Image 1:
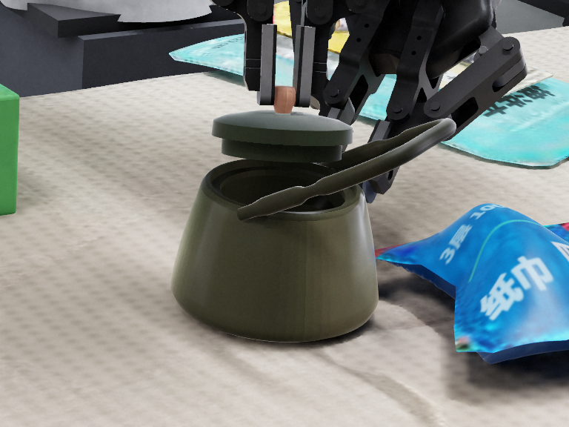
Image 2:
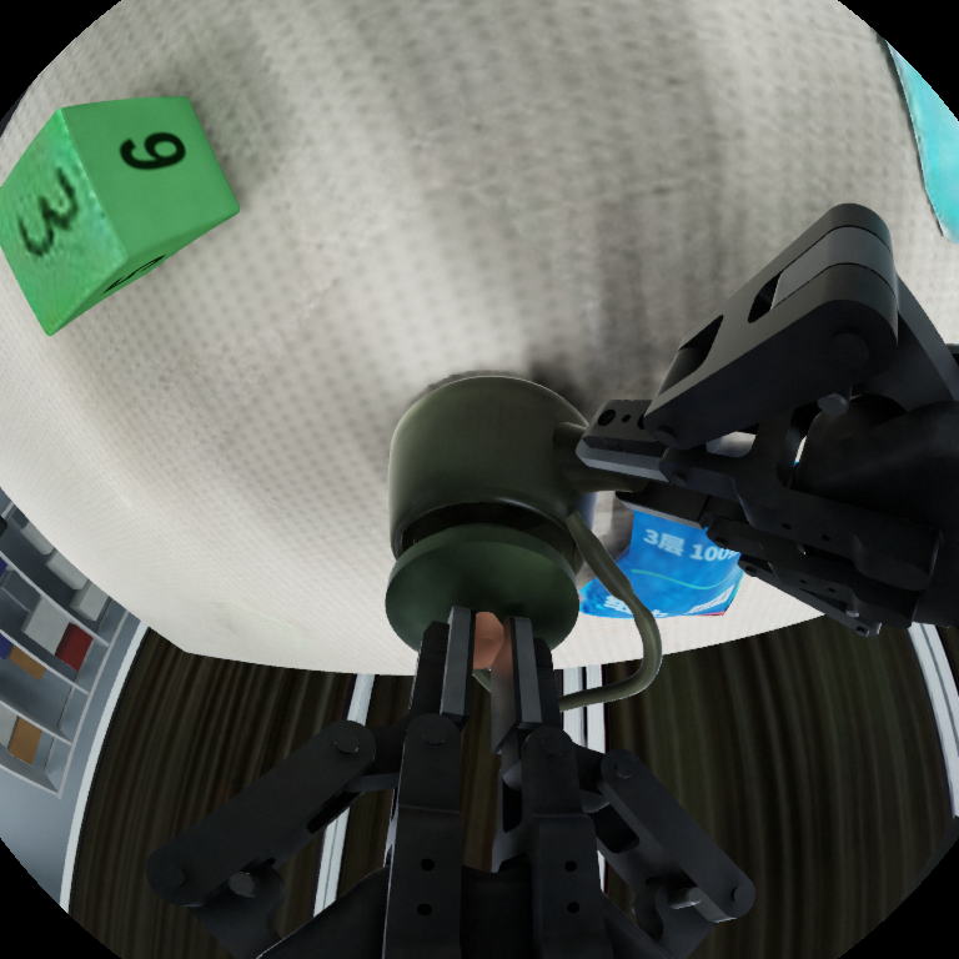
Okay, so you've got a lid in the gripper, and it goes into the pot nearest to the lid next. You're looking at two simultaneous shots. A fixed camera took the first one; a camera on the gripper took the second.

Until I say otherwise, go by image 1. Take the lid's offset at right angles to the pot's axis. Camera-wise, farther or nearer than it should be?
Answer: Farther
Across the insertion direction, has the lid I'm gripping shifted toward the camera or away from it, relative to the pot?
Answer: It has shifted away from the camera.
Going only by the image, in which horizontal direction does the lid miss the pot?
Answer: Leftward
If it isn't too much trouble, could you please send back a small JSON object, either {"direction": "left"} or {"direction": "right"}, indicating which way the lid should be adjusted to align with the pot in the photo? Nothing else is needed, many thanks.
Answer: {"direction": "right"}
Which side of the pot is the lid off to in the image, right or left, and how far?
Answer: Left, 2.3 mm
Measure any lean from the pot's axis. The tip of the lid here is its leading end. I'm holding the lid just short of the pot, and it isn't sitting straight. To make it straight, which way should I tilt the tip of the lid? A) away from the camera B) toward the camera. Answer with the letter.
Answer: A
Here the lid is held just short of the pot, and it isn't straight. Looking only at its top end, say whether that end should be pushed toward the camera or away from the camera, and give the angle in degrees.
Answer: Toward the camera, 14°
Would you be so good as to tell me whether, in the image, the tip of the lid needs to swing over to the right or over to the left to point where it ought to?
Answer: It needs to swing 2° over to the left.
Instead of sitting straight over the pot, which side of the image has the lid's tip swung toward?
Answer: Right
